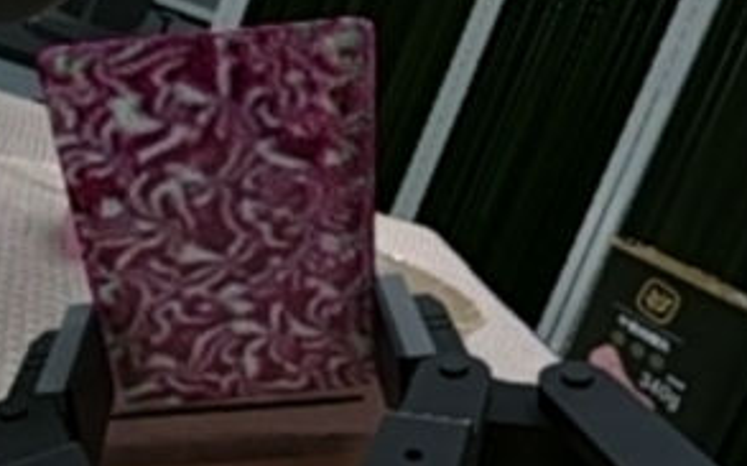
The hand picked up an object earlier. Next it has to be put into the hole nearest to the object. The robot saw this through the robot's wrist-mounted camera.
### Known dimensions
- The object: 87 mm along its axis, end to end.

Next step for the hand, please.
Tilt the object's rear end 2° right and 8° toward the camera, pivoting on its leading end. Shift the object 2.9 mm left and 1.6 mm away from the camera. Then push it straight in.

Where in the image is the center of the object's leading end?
[247, 396]

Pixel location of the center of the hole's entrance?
[235, 407]

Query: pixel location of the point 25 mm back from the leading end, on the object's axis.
[237, 310]

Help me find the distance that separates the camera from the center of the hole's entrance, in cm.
21.0 cm

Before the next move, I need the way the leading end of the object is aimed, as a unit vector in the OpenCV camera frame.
[0.07, 0.84, 0.53]

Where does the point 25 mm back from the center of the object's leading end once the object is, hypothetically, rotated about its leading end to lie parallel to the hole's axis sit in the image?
[243, 322]

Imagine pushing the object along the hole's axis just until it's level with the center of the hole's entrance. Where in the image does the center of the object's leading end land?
[248, 413]

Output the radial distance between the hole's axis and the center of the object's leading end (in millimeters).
3.3 mm
